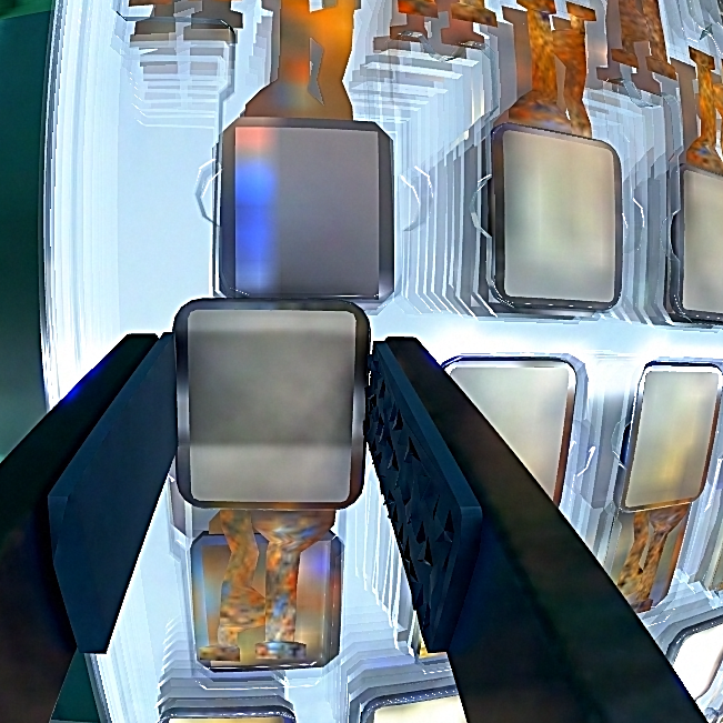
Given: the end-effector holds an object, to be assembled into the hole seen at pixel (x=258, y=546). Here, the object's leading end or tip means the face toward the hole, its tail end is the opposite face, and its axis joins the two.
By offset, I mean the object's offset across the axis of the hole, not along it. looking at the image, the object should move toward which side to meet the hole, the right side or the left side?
the left side

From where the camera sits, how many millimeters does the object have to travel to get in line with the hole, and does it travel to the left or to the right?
6.0 mm, to the left

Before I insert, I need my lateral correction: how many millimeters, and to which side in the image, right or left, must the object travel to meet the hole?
6.0 mm, left

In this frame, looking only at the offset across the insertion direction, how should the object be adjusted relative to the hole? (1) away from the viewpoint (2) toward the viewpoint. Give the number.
1

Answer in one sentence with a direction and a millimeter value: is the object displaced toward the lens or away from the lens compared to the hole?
It is displaced 28.7 mm toward the lens.

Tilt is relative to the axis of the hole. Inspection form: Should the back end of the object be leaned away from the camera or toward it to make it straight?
The back end should be leaned 2° away from the camera.

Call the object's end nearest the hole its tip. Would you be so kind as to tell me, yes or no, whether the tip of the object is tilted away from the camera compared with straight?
Yes

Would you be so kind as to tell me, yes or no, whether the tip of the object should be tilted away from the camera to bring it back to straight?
No

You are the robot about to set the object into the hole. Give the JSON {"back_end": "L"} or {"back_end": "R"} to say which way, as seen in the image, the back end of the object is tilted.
{"back_end": "L"}

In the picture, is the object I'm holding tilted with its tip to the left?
No

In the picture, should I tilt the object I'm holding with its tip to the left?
Yes
